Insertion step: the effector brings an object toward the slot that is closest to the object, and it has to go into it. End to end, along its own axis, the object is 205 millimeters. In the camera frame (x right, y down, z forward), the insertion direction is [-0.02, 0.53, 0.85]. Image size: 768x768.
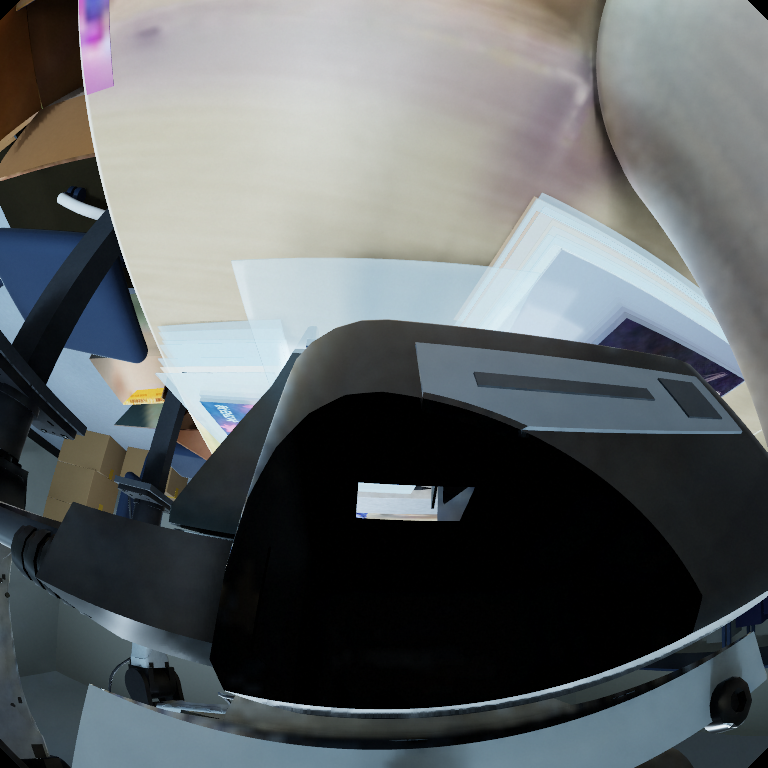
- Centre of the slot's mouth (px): (385,487)
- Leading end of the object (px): (359,491)
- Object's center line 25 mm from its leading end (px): (360,481)
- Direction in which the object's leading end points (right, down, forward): [-0.09, 0.53, 0.84]
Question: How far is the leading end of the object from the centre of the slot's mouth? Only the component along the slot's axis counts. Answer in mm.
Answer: Can't tell exactly from this far: about 24 to 55 mm. A closer look would settle it.
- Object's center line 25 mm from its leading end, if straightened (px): (358,481)
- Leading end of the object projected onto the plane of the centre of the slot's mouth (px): (361,500)
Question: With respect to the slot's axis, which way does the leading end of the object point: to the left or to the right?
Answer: Left
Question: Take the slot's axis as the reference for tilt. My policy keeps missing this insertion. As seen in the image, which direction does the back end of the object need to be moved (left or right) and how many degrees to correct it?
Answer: Left, 4 degrees
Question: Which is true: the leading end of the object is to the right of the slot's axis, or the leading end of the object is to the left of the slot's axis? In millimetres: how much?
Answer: Left, 19.4 mm
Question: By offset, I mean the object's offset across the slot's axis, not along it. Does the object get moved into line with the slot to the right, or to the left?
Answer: right
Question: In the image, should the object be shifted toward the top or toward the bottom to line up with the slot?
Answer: Toward the top
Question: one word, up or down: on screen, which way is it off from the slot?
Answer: down
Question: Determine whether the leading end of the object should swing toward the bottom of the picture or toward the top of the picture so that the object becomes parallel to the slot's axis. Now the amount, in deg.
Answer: 0°
